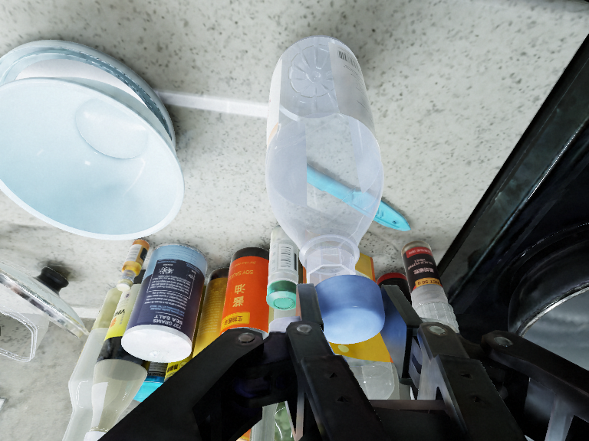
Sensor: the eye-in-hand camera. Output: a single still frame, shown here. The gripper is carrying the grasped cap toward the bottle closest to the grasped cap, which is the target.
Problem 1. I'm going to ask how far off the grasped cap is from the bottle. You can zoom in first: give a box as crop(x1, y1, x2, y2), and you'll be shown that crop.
crop(260, 180, 450, 370)
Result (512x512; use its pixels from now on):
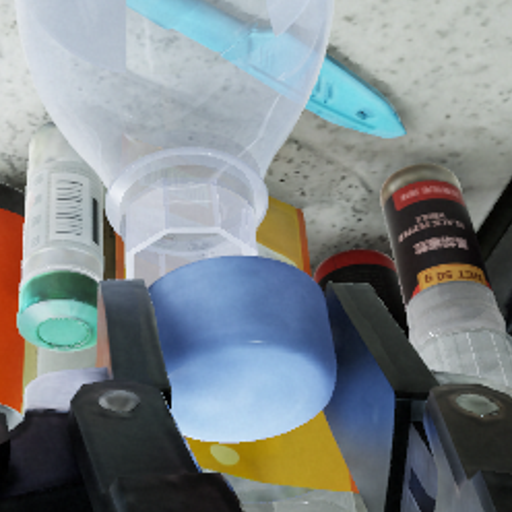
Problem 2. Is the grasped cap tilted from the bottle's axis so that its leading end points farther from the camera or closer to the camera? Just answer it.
Farther
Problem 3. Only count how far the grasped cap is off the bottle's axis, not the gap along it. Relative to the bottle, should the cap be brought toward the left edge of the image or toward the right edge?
It should be brought toward the left edge.
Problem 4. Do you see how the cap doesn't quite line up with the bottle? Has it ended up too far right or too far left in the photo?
It's ended up too far right.
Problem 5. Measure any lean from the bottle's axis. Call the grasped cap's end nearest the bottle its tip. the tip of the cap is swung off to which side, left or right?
left
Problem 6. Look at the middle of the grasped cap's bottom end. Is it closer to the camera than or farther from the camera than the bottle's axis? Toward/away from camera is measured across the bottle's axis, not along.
Closer
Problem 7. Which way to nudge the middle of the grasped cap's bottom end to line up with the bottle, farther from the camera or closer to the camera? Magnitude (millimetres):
Farther, 16.3 mm
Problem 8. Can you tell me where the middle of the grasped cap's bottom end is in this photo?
(228, 315)
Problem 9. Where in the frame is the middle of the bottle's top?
(190, 268)
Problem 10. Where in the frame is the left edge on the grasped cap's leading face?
(132, 324)
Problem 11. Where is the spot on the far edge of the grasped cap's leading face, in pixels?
(232, 368)
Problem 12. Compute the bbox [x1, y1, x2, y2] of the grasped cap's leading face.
[132, 253, 325, 369]
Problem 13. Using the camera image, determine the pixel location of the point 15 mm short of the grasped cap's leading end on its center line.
(239, 394)
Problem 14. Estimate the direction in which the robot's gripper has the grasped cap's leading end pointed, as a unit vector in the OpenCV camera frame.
[-0.02, -0.68, 0.73]
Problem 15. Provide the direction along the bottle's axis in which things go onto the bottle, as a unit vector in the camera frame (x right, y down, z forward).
[0.01, -0.70, 0.71]
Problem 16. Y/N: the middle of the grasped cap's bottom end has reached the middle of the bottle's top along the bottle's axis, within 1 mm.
No
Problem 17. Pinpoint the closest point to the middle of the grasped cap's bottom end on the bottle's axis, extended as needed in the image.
(197, 369)
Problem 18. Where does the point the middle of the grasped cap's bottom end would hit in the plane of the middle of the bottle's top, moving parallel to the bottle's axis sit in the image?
(218, 212)
